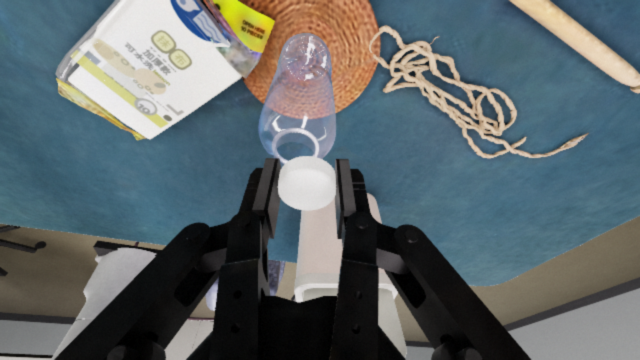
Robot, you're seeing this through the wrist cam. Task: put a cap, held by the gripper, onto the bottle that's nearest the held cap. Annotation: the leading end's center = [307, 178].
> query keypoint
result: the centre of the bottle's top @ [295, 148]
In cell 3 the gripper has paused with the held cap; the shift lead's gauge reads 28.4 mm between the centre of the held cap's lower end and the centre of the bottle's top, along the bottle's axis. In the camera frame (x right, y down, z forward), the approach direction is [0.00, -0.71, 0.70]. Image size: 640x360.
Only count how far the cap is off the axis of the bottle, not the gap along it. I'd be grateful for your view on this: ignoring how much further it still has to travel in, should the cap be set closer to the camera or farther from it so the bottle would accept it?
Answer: farther
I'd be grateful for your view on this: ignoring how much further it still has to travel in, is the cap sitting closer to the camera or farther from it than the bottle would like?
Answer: closer
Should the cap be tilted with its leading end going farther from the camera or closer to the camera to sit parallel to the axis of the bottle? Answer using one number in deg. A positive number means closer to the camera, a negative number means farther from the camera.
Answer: 2
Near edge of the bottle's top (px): [296, 128]
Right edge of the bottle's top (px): [319, 151]
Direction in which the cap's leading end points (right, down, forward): [0.00, -0.68, 0.73]
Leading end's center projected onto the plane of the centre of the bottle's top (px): [309, 146]
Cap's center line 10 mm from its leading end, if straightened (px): [307, 191]
